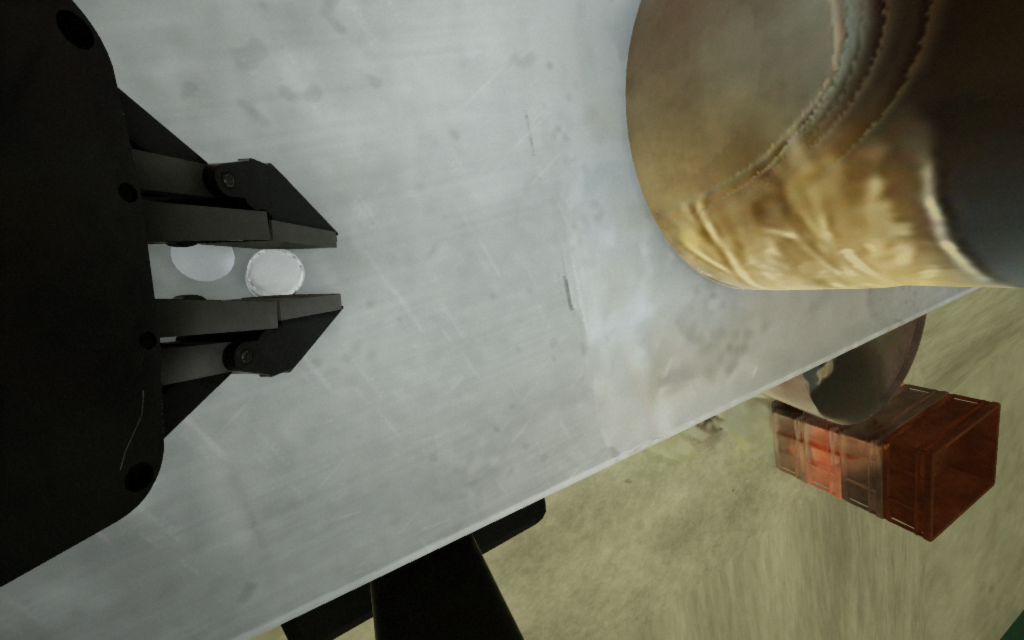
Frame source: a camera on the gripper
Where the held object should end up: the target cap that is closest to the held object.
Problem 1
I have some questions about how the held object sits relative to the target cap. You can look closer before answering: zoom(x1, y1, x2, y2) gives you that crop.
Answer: zoom(230, 220, 340, 330)
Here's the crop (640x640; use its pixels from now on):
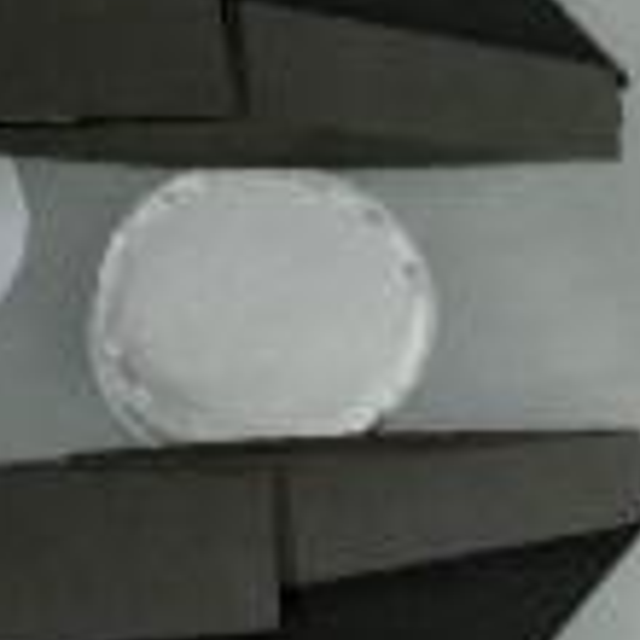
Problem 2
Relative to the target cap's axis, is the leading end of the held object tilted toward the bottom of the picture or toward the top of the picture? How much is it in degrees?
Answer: Unclear from this view: somewhere between 20° up and 12° down. I'd look again from closer, or from another side.
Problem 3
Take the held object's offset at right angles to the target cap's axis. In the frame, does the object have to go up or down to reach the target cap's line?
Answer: It has to go down in the frame.
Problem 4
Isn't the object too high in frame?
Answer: Yes
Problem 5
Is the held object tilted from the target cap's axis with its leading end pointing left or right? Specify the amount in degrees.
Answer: Can't tell exactly from this view: probably between 11° left and 18° right. I'd look again from closer, or from another side.
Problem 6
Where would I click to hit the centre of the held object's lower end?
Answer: (273, 306)
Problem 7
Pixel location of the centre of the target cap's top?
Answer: (250, 343)
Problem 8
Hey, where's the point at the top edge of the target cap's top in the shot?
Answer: (238, 201)
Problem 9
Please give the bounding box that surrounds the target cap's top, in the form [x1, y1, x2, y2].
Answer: [85, 203, 407, 481]
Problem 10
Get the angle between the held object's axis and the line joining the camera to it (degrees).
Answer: 4°
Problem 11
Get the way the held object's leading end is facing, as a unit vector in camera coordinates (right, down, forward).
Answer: [-0.45, -0.14, 0.88]
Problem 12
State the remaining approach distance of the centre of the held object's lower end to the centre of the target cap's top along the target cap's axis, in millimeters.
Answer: Unclear when looking along the axis: probably 0 to 20 mm. A side view would settle it.
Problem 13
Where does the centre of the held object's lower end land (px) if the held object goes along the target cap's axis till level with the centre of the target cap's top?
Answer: (285, 303)
